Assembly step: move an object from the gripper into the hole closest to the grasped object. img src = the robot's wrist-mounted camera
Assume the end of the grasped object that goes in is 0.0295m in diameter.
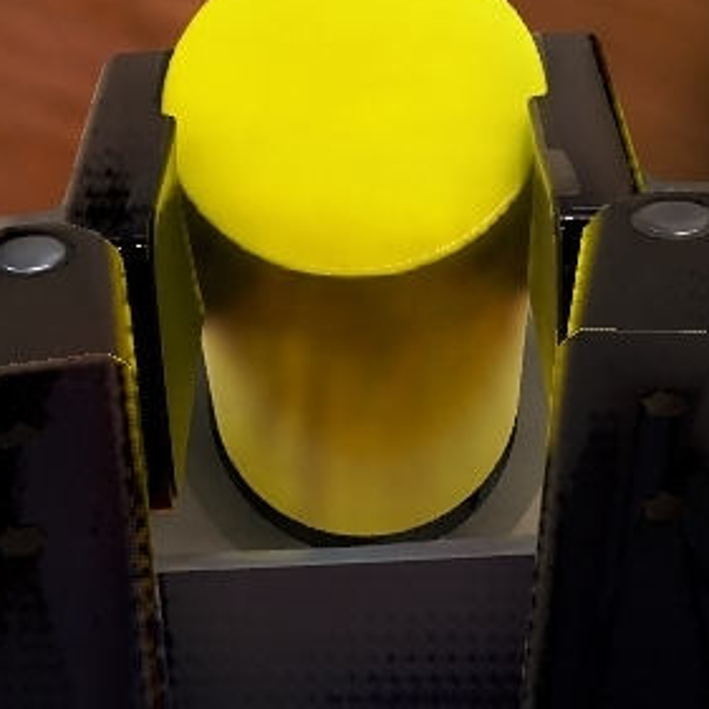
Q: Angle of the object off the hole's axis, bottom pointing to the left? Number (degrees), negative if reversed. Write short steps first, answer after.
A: Bottom at (366, 386)
50 mm back along its center line: (355, 146)
If it were straight, that would be at (435, 186)
The difference has a component of 89.2 px to the left
At about 12.73 px/mm, that's 89.2 / 12.73 = 7.0 mm
Its tail end leans asin(7.0 / 50) = 8° that way, so its bottom points to the right
Answer: -8
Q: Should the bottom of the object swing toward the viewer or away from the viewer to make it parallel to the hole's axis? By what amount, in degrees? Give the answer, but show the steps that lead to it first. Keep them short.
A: Bottom at (366, 386)
50 mm back along its center line: (355, 146)
If it were straight, that would be at (435, 186)
The difference has a component of 14.0 px away from the viewer
At about 11.75 px/mm, that's 14.0 / 11.75 = 1.2 mm
Its tail end leans asin(1.2 / 50) = 1° that way, so its bottom points toward the viewer
Answer: 1° away
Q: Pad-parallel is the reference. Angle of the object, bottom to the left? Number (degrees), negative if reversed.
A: 1
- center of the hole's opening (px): (364, 397)
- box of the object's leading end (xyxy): [213, 246, 518, 537]
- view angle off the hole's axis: 18°
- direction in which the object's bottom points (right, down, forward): [0.01, 0.59, 0.81]
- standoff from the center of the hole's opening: 3.6 mm
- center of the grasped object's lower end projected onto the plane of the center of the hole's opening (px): (362, 397)
